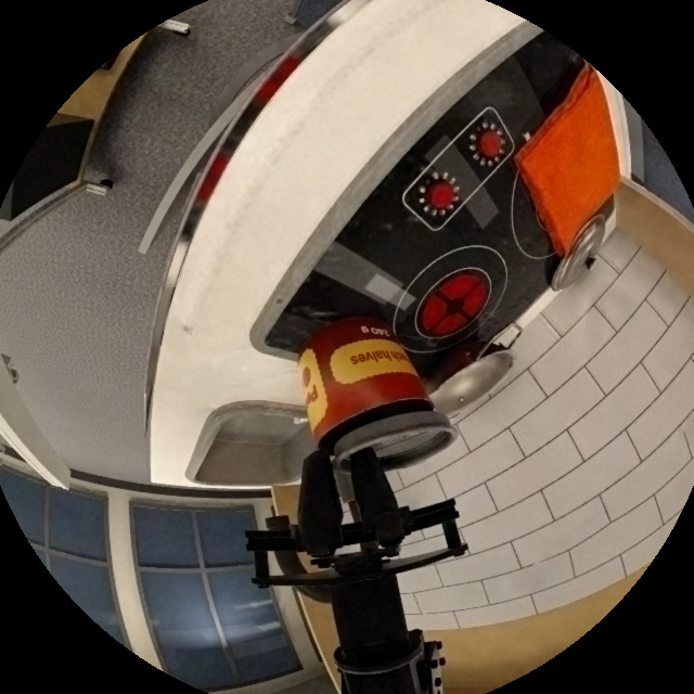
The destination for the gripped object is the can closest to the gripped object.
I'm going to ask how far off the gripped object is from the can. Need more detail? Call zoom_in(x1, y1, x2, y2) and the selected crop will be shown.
zoom_in(260, 330, 480, 550)
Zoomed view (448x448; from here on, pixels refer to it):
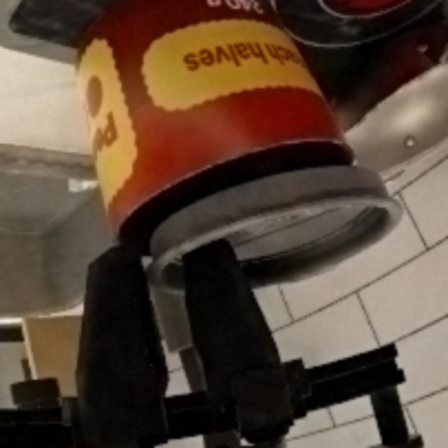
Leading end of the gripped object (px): (269, 220)
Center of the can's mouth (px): (238, 208)
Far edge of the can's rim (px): (251, 236)
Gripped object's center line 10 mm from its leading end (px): (278, 256)
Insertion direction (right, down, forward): [-0.28, -0.73, 0.62]
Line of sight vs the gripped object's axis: 72°
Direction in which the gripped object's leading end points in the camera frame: [-0.16, -0.74, 0.65]
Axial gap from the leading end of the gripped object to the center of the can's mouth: 5.4 mm
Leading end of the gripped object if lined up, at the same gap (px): (245, 226)
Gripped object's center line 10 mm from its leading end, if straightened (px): (283, 255)
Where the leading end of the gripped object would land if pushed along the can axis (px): (261, 203)
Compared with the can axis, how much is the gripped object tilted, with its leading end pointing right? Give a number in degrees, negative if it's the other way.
7
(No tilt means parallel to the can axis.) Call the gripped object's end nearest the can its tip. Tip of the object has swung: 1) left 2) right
2
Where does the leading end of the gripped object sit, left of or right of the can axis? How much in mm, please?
Right, 6.2 mm
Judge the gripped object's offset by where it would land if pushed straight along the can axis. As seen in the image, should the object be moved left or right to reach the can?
Left
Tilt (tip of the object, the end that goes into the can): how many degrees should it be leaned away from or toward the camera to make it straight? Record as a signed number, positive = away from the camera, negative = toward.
-2°
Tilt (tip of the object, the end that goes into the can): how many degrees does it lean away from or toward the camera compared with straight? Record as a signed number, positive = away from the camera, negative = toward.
2°
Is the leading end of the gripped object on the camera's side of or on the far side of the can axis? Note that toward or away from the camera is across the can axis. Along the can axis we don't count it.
Far side
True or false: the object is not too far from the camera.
False
